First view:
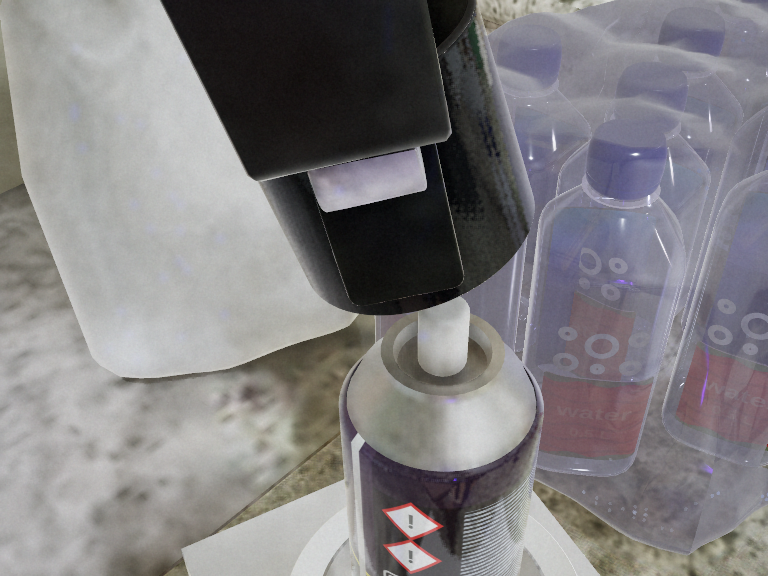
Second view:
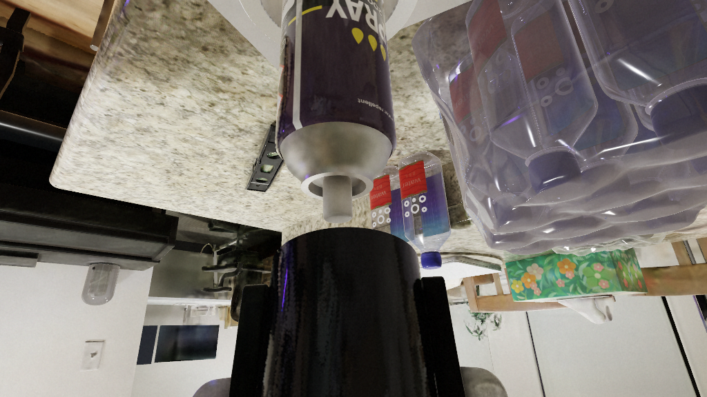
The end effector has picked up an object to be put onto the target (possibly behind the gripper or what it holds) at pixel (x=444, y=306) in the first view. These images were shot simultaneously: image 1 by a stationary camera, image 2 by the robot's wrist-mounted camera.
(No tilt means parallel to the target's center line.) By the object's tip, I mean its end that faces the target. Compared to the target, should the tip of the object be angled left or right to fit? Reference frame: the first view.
Left.
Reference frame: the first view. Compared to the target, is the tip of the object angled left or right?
Right.
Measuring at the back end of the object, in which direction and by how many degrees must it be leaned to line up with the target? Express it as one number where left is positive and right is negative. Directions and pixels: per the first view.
-18°
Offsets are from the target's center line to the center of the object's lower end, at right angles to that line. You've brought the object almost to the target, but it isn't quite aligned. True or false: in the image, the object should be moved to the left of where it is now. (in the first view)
False
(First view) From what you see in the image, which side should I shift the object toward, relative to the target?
The right
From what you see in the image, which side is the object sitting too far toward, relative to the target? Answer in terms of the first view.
The left
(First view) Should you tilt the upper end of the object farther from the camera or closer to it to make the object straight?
farther
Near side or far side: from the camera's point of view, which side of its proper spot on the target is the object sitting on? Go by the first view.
Far side
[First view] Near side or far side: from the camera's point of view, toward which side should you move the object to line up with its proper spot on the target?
Near side
